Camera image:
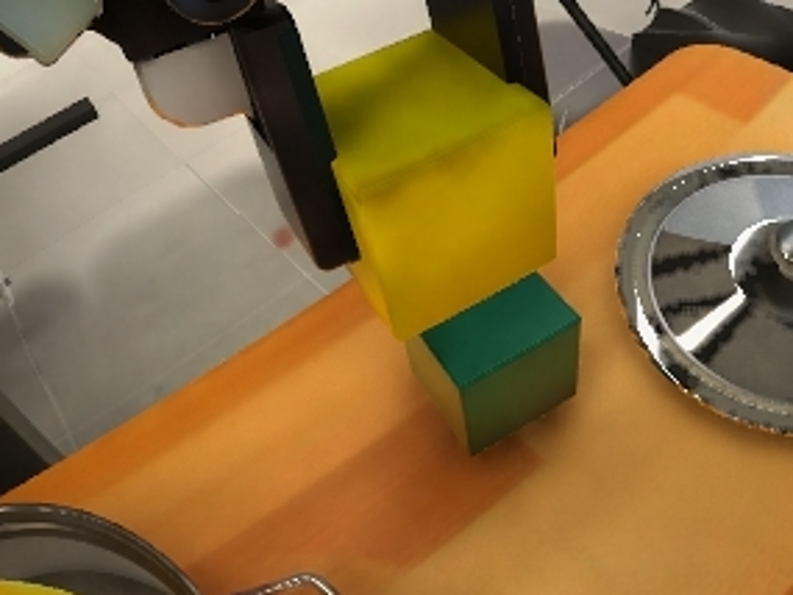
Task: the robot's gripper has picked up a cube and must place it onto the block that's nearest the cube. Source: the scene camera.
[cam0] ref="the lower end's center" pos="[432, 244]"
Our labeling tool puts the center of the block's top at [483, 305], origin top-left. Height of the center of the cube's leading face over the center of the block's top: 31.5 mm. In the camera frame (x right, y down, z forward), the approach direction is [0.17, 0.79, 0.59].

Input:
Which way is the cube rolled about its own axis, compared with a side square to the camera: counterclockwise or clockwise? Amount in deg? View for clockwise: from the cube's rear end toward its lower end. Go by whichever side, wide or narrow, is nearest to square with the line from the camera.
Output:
22° counterclockwise
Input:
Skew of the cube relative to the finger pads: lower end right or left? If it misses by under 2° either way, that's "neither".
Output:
neither
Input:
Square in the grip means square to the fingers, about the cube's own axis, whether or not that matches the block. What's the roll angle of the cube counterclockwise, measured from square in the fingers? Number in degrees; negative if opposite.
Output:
1
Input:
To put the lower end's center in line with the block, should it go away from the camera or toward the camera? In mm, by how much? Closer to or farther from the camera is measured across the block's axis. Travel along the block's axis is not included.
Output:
11 mm away
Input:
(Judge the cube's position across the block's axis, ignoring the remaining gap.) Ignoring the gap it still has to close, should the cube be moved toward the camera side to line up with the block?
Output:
No
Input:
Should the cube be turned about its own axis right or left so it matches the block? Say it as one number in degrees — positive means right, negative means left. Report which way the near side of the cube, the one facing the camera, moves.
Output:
0
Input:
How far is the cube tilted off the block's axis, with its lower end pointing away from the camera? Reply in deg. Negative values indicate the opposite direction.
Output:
-1
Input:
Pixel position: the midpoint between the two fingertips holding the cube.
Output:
[415, 187]
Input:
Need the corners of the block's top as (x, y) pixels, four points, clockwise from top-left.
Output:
[388, 291], [503, 233], [585, 318], [459, 390]
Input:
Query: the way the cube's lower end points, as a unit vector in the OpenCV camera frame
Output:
[0.19, 0.80, 0.57]
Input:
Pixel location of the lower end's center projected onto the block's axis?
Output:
[471, 192]
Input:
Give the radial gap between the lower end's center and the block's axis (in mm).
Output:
14
